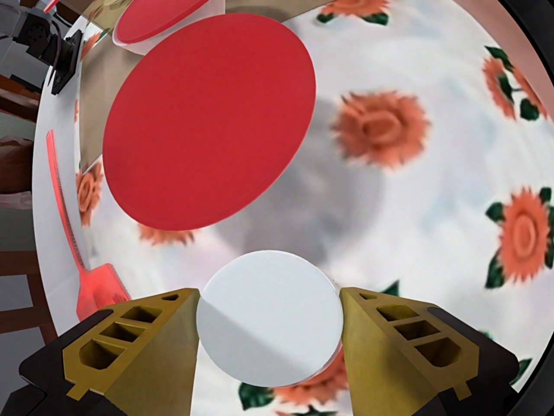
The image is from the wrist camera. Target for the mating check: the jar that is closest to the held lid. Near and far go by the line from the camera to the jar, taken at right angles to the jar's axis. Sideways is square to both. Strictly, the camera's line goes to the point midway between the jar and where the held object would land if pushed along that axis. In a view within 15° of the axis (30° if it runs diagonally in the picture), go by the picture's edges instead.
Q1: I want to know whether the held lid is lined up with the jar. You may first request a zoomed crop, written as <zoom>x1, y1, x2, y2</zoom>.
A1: <zoom>110, 146, 380, 416</zoom>
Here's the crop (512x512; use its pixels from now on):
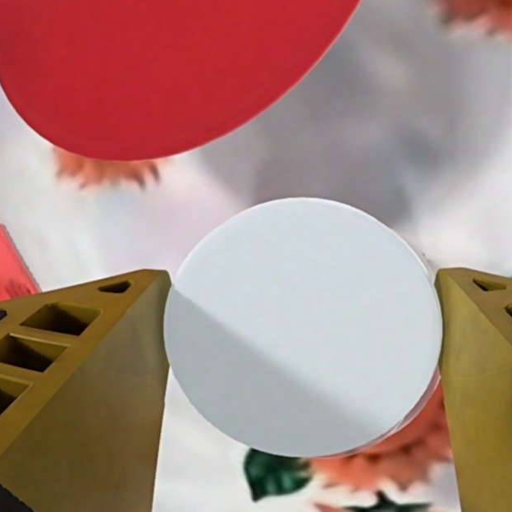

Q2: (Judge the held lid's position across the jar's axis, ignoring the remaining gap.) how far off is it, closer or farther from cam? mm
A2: closer, 14 mm

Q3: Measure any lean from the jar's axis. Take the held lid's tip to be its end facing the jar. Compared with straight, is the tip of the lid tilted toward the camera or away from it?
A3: The tip is tilted 9° away from the camera.

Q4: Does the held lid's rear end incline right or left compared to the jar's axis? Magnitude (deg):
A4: Right, 12°

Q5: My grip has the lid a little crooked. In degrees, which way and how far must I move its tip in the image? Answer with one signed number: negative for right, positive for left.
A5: -12°

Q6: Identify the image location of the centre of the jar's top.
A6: (308, 376)

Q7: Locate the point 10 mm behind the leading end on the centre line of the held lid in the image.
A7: (302, 340)

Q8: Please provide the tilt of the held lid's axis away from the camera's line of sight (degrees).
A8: 18°

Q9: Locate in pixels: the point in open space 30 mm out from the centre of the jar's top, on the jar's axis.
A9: (267, 438)

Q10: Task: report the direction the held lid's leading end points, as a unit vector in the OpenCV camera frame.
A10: [-0.03, 0.14, 0.99]

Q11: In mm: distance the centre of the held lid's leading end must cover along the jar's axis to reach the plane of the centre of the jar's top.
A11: 8 mm

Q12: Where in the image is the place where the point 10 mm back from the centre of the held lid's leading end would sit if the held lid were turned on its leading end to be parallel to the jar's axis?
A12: (289, 341)

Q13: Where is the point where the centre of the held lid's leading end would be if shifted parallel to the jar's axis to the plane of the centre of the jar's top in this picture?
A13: (311, 315)

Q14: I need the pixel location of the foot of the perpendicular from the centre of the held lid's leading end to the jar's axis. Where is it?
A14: (299, 390)
